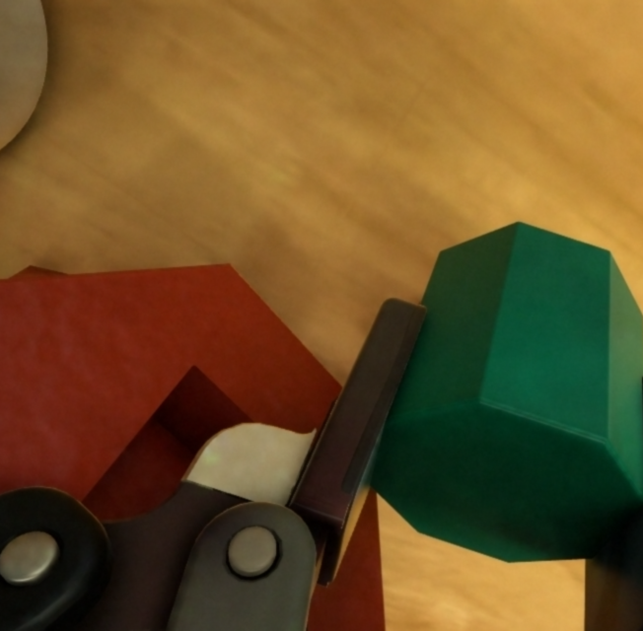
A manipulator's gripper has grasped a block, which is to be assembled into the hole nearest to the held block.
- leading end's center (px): (419, 411)
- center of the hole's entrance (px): (214, 504)
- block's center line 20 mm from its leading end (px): (521, 389)
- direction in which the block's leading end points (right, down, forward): [-0.82, 0.26, 0.51]
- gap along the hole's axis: 39 mm
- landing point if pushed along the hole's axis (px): (269, 466)

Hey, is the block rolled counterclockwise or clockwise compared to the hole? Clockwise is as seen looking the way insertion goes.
counterclockwise

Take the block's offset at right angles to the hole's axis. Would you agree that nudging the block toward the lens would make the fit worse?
No

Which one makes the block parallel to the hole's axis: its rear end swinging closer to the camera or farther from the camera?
farther

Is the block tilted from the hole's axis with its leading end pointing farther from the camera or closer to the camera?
farther

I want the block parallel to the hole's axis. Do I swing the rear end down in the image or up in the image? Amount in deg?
7 degrees up

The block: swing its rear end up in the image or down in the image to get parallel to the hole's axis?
up
